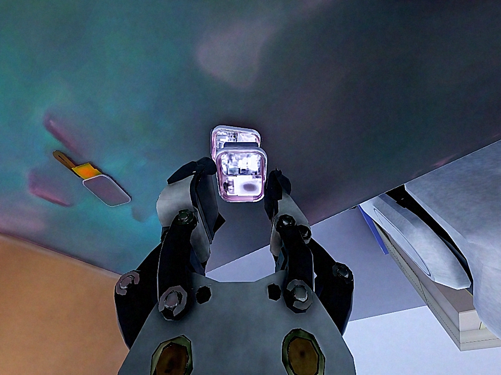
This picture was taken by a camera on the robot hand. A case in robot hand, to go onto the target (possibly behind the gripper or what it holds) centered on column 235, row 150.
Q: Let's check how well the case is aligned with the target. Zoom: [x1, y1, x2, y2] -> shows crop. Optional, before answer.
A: [180, 110, 280, 210]
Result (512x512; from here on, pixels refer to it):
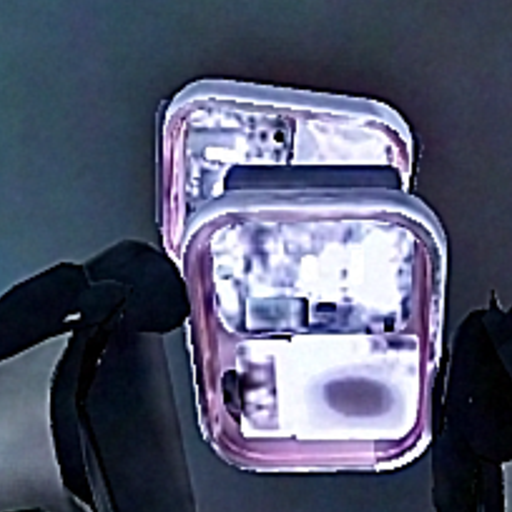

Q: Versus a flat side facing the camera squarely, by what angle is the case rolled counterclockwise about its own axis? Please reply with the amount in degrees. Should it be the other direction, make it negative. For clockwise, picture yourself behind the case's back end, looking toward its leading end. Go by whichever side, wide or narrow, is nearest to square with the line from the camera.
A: 5

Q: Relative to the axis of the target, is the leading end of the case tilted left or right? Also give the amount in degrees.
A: 1 degree right

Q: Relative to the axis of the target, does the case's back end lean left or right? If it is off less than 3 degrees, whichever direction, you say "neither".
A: neither

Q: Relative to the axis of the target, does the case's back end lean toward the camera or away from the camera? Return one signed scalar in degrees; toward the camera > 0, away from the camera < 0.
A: 5

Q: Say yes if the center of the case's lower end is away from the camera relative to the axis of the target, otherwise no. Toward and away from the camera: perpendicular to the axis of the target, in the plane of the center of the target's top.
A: yes

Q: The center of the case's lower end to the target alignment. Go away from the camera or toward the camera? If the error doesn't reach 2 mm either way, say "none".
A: toward

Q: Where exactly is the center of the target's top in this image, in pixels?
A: (284, 205)

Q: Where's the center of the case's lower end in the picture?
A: (317, 314)

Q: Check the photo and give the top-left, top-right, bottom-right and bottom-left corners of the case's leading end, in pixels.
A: (197, 163), (428, 161), (416, 438), (226, 441)

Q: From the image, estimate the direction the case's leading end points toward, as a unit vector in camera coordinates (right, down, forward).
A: [-0.02, -0.54, 0.84]

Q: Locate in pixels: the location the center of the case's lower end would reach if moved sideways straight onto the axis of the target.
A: (274, 290)

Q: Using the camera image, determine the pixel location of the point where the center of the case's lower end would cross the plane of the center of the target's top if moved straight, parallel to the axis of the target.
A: (321, 227)
